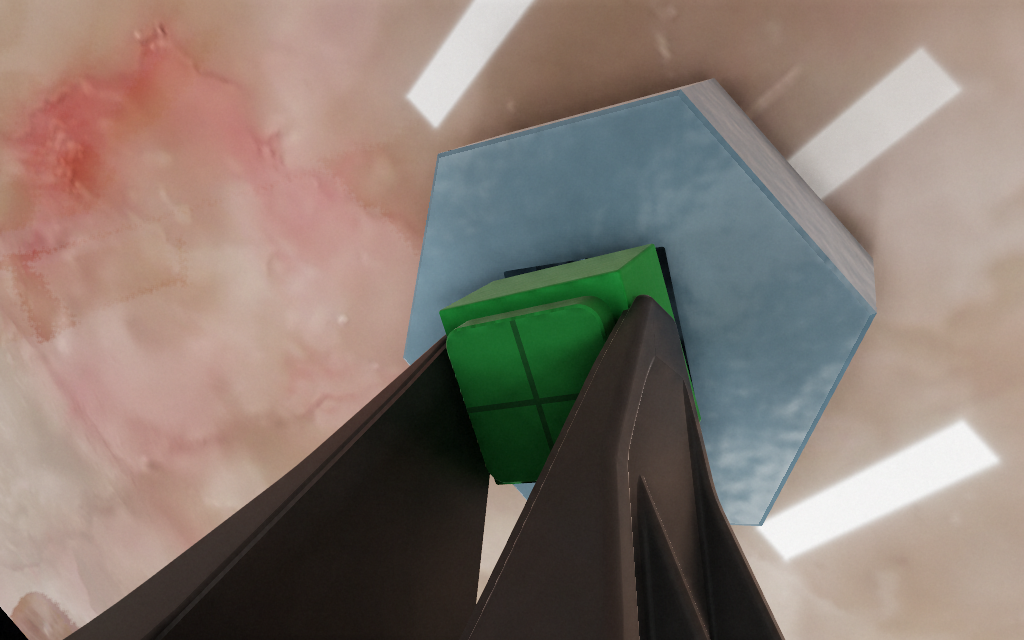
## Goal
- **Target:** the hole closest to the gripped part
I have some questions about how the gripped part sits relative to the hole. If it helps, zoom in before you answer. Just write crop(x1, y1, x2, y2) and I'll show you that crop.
crop(500, 120, 880, 500)
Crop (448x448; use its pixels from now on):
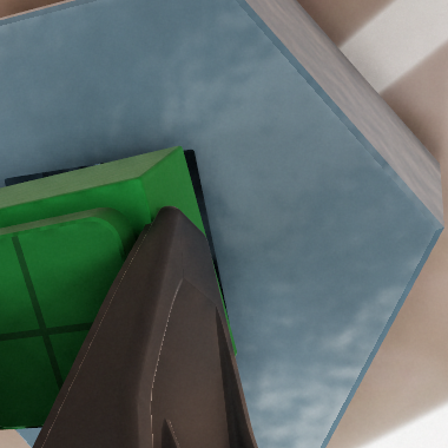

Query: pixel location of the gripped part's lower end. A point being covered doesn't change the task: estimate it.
[109, 268]

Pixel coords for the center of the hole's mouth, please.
[115, 259]

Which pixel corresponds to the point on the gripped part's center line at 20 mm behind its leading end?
[57, 319]

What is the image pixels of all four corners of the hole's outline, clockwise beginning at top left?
[3, 178], [193, 148], [234, 345], [50, 352]

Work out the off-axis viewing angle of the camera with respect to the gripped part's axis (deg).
28°

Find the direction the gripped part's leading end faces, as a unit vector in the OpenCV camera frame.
[0.44, -0.30, 0.85]

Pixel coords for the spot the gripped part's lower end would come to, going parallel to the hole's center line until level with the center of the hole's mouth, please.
[128, 245]

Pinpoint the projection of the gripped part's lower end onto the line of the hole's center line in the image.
[95, 283]

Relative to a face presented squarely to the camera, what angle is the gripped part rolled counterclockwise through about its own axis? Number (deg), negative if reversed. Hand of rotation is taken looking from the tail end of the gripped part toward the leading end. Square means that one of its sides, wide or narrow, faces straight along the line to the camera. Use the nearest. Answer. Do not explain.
-32

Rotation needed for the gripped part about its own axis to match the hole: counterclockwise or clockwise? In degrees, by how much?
clockwise, 4°

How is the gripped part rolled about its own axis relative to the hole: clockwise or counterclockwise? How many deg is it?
counterclockwise, 4°

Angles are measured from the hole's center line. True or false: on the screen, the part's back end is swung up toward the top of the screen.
True

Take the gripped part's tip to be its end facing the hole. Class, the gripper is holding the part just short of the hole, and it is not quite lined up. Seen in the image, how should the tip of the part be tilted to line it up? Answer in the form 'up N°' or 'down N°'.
up 3°

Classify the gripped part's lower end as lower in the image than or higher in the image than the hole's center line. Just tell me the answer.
higher

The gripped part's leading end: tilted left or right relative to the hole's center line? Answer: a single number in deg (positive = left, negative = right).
-1

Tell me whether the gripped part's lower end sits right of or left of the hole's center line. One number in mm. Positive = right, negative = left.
2.0

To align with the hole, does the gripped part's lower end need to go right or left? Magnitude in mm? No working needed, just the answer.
left, 2.0 mm
